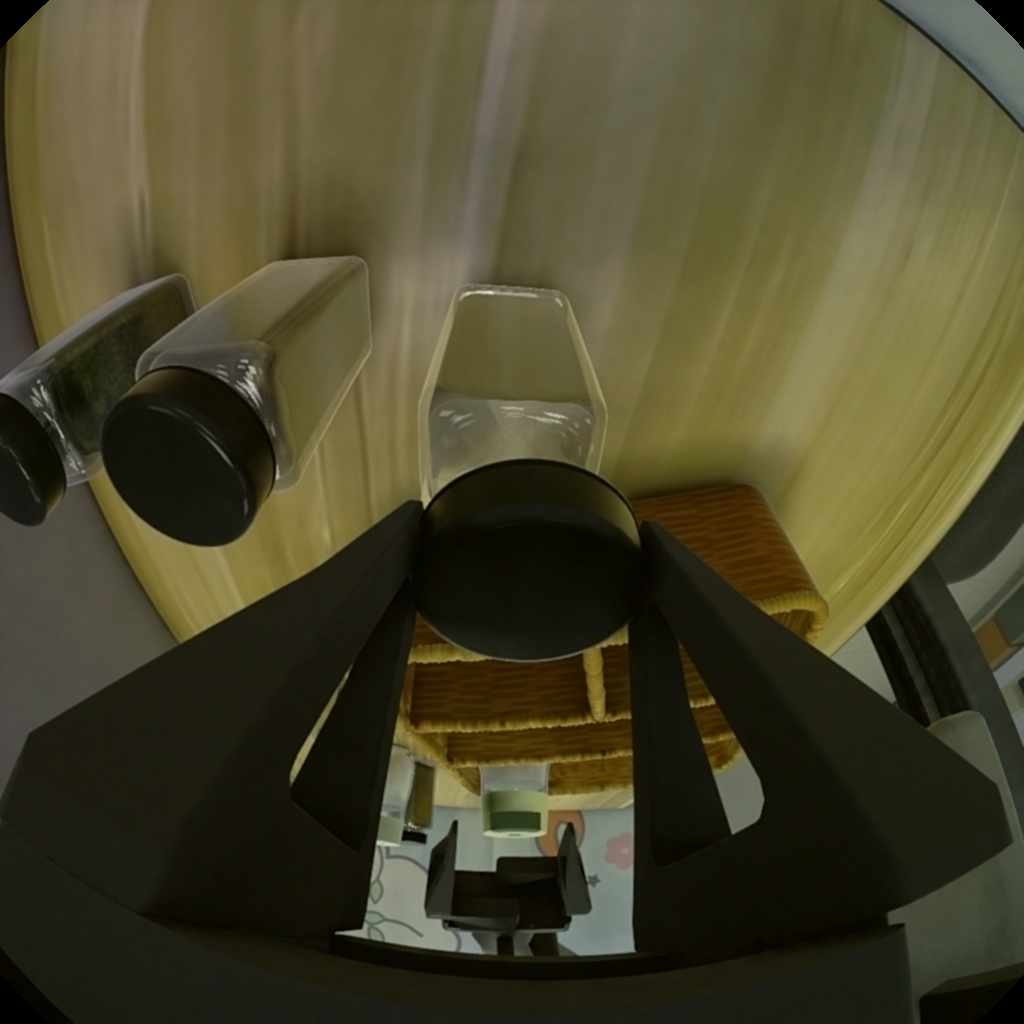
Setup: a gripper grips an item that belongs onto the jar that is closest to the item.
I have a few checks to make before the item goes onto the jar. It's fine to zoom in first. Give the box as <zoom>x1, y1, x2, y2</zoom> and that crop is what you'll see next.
<zoom>350, 310, 770, 730</zoom>
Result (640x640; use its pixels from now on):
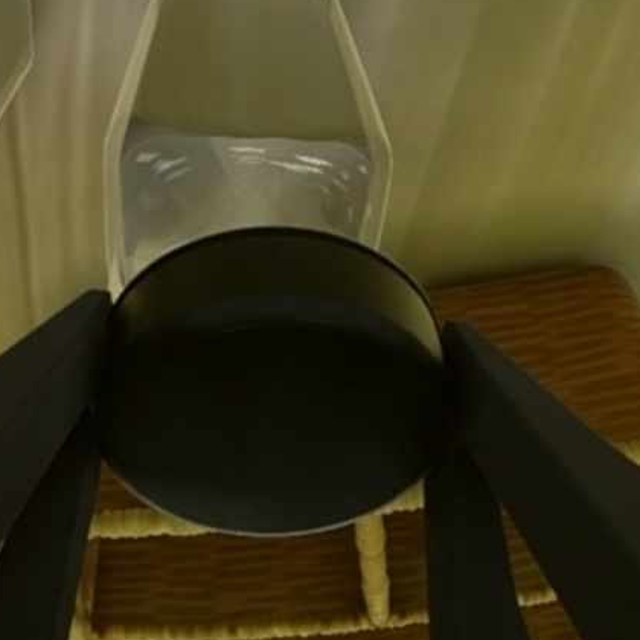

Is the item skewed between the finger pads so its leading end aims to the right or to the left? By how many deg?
left, 3°

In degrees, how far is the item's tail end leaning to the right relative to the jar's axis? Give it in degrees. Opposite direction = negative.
0

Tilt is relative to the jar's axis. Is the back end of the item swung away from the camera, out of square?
No

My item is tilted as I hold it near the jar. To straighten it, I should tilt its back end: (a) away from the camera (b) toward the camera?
a
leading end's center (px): (271, 364)
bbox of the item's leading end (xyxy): [102, 223, 439, 465]
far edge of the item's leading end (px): (270, 465)
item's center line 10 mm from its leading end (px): (272, 424)
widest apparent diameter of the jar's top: 281 px
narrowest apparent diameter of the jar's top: 198 px
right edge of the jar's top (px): (381, 340)
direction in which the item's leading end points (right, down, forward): [0.00, -0.66, 0.75]
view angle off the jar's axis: 46°
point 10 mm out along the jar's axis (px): (240, 400)
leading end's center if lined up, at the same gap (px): (240, 366)
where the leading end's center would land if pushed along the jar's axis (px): (270, 339)
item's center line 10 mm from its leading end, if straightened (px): (273, 426)
